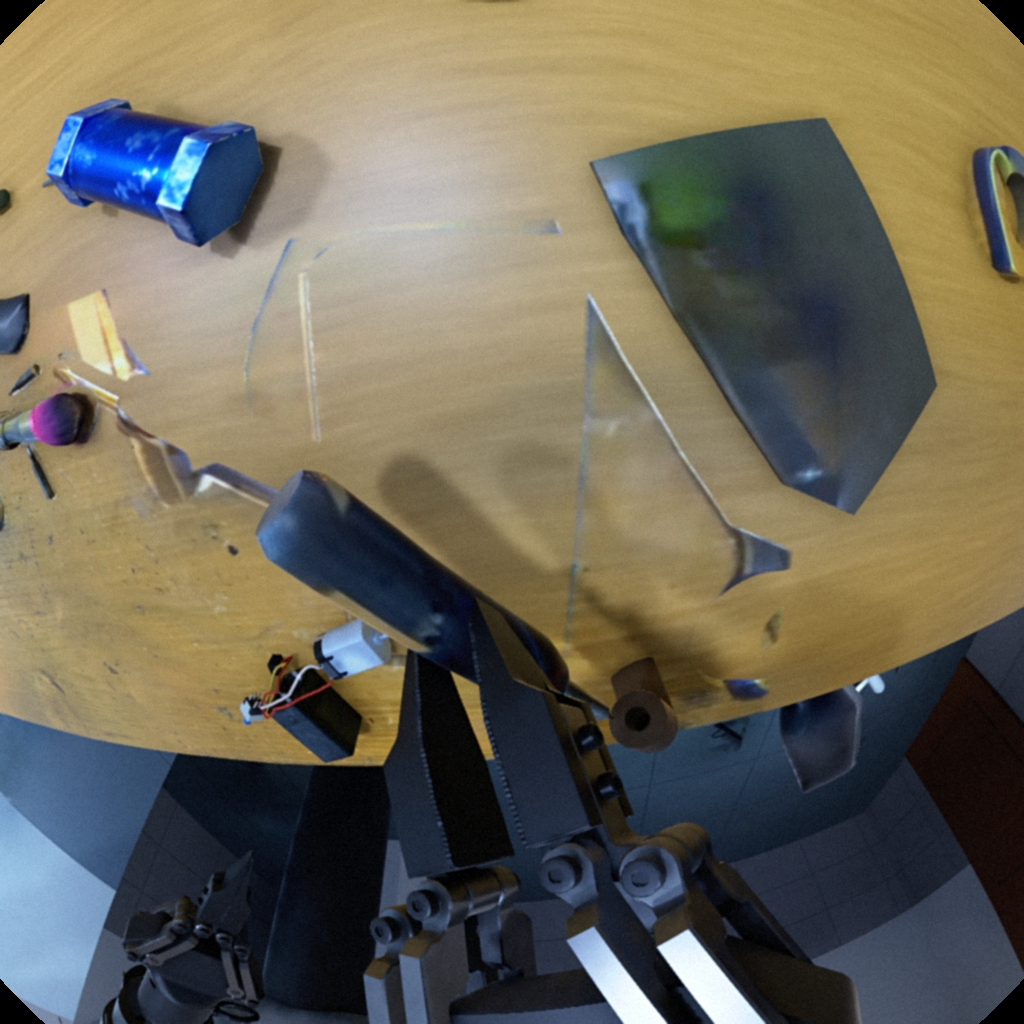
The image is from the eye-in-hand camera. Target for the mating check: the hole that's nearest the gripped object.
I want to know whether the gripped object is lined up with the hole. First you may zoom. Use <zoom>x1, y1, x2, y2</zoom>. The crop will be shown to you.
<zoom>560, 660, 660, 760</zoom>
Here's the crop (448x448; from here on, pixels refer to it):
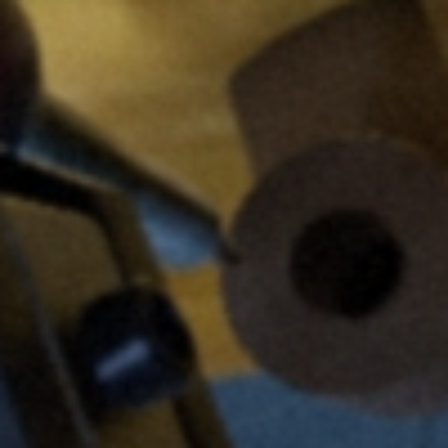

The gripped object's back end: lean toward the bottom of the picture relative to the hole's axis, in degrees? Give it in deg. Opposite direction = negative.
-7

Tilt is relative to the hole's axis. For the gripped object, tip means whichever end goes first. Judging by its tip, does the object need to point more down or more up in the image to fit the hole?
up

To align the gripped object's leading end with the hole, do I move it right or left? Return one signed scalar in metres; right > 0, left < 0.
0.0082

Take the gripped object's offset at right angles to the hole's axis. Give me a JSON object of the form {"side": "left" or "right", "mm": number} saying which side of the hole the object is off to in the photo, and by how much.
{"side": "left", "mm": 8.2}
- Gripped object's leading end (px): (236, 259)
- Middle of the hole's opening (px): (345, 263)
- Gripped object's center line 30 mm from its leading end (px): (34, 146)
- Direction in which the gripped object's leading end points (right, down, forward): [0.62, 0.57, 0.54]
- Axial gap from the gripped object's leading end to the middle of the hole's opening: 0.0024 m
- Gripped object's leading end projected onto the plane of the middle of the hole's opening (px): (246, 264)
